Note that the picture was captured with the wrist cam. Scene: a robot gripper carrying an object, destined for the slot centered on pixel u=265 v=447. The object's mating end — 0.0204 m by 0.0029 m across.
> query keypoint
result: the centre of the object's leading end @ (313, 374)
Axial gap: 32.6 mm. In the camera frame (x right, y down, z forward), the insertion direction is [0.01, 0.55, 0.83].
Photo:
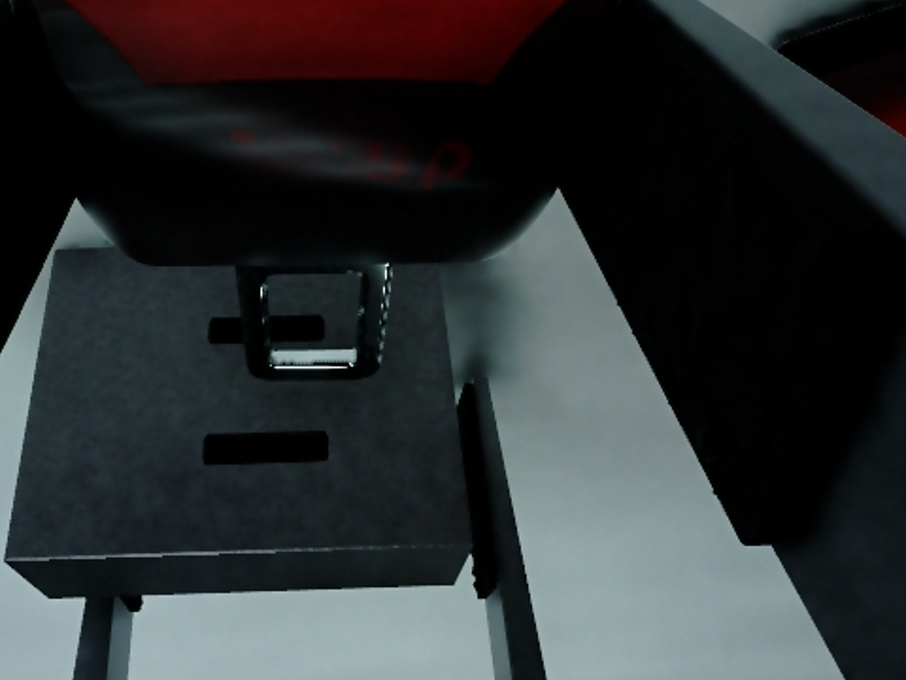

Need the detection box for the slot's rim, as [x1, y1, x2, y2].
[202, 430, 329, 465]
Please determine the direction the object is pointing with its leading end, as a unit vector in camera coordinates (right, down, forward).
[-0.01, 0.61, 0.79]
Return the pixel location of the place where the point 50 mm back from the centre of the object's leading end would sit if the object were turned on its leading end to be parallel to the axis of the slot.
(305, 174)
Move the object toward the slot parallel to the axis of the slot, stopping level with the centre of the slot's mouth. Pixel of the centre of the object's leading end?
(316, 449)
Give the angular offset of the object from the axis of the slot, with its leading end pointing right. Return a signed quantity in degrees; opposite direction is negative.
-2
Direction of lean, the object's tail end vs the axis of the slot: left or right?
Right
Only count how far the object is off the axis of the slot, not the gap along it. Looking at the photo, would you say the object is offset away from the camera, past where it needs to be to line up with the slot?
No
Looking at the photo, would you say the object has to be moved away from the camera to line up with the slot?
Yes
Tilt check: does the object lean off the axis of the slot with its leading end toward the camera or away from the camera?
Toward
